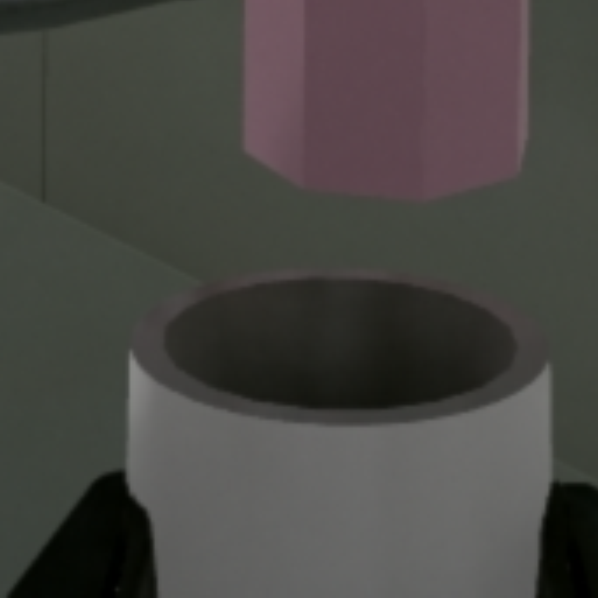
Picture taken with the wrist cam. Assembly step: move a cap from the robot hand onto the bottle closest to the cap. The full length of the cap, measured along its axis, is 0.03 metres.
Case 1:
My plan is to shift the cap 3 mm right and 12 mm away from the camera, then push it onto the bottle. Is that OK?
Not yet. Swing the cap's back end 7 degrees away from the camera, pivoting on its leading end. Then make that move, and push it straight on.
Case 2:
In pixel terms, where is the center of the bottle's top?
[388, 143]
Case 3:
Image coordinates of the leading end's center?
[339, 336]
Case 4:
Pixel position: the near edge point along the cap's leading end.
[335, 425]
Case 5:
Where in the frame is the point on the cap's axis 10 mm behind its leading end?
[338, 523]
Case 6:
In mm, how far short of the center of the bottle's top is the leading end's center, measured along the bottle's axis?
7 mm
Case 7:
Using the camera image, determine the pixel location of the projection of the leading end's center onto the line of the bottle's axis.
[387, 246]
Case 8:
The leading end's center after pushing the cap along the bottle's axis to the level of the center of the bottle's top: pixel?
[340, 219]
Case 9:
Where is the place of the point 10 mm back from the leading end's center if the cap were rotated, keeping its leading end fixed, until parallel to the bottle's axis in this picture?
[338, 511]
